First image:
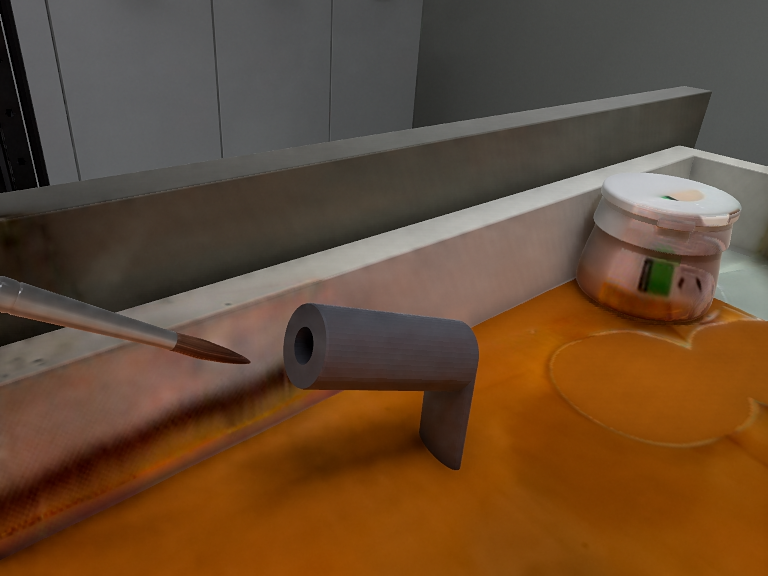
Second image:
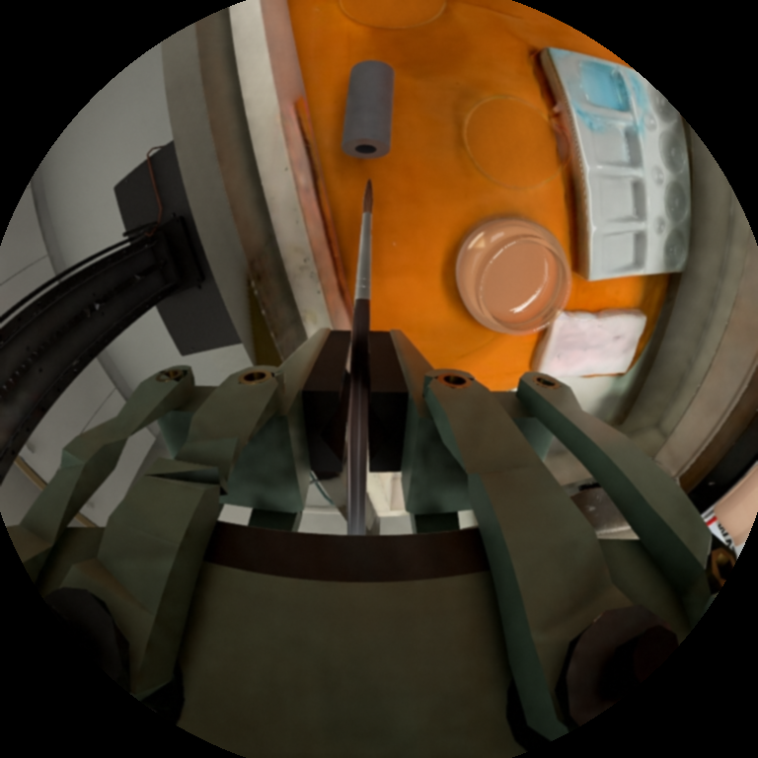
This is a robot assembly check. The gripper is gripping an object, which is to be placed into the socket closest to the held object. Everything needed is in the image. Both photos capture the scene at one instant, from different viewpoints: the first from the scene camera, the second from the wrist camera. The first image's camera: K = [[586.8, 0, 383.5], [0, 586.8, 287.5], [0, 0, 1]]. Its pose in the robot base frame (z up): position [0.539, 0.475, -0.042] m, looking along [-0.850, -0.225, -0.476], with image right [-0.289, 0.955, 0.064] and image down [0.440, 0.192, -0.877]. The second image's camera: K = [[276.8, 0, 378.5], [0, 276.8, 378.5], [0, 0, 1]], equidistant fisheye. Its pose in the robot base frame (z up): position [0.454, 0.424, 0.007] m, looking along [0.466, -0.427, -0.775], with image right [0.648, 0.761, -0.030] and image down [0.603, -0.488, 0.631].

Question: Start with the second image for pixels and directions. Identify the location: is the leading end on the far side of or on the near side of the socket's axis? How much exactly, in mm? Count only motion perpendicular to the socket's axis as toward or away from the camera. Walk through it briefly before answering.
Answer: The second image: leading end at [369, 178], socket at [365, 149]
The first image: leading end at [250, 362], socket at [303, 345]
Let g be the gap along the axis, d the offset away from the second image's camera, and s the offset to the right in the second image
s ≈ 2.5 mm
In the second image it looks 13.4 mm out along the axis: 0.88 g + 0.47 d - 0.01 s = 13.4
In the first image it looks 4.4 mm across the axis (down is positive): 0.83 d + 0.55 s = 4.4
Solving: g = 13.3 mm, d = 3.6 mm
=> far side, 3.6 mm
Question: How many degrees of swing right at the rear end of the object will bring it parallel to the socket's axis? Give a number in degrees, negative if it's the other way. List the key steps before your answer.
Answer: Leading end at [369, 178]
50 mm back along its center line: [363, 287]
If it were straight, that would be at [363, 290]
The difference has a component of 0.7 px left
At about 2.5 px/mm, that's 0.7 / 2.5 = 0.3 mm
Its rear end leans asin(0.3 / 50) = 0° that way
=> 0
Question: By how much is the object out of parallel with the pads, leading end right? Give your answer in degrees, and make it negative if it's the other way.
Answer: +1
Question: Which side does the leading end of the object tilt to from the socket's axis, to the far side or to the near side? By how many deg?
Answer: far side, 13 deg
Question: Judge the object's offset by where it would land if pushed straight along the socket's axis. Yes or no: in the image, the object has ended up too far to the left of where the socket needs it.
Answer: No
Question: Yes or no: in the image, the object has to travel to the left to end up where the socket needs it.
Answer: Yes
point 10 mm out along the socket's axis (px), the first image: [264, 343]
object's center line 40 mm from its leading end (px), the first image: [60, 310]
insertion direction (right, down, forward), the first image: [0.79, 0.12, 0.60]
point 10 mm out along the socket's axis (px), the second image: [364, 168]
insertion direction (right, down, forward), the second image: [0.05, -0.94, -0.33]
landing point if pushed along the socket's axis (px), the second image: [371, 153]
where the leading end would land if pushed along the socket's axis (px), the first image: [302, 364]
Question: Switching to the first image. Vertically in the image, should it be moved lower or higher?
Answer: Higher
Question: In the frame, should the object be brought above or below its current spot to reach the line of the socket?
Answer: Above
